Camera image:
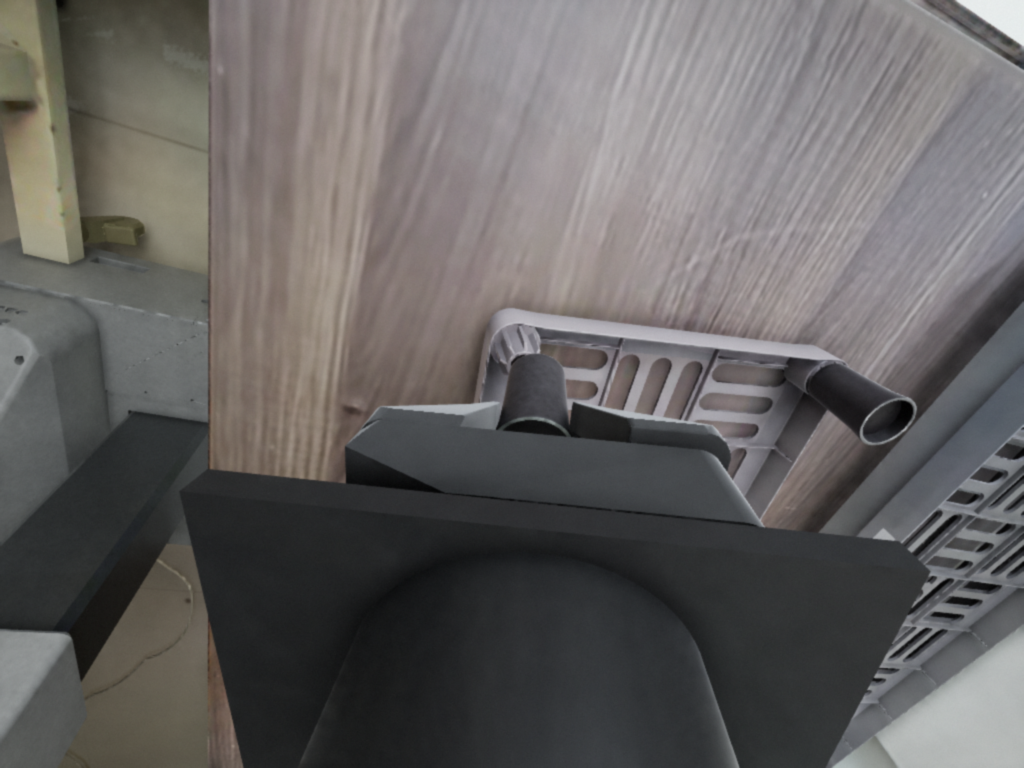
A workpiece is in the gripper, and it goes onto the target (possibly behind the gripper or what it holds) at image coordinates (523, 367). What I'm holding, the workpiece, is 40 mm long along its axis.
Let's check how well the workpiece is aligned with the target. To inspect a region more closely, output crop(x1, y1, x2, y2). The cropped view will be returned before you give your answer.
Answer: crop(470, 320, 600, 450)
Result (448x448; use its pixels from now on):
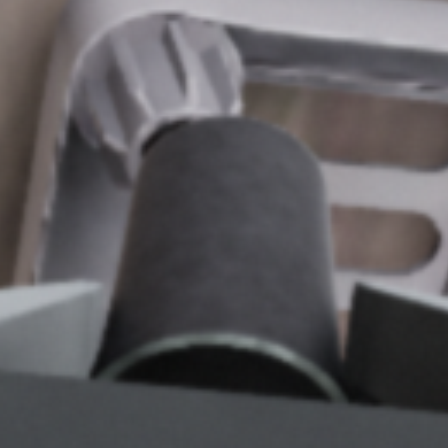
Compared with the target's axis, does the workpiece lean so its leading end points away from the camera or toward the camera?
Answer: Toward
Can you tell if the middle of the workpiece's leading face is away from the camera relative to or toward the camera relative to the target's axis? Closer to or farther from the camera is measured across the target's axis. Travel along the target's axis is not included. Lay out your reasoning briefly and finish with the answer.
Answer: Leading end at (230, 187), target at (184, 162)
Gap along the axis ≈ 10.9 mm
Pushed straight on, it lands at (214, 144)
Its miss has a component of 6.6 px toward the camera
Scale that way ≈ 7.0 px/mm
Offset = 6.6 / 7.0 = 0.9 mm
=> Toward
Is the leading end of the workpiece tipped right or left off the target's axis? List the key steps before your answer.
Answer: Leading end at (230, 187)
30 mm back along its center line: (220, 366)
If it were straight, that would be at (287, 331)
The difference has a component of 75.2 px left
At about 9.78 px/mm, that's 75.2 / 9.78 = 7.7 mm
Its tail end leans asin(7.7 / 30) = 15° that way, so its leading end points right
=> Right
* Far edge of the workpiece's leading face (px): (258, 257)
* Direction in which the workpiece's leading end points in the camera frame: [0.08, -0.63, 0.77]
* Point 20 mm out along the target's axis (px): (213, 246)
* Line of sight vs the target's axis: 30°
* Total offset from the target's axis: 4.3 mm
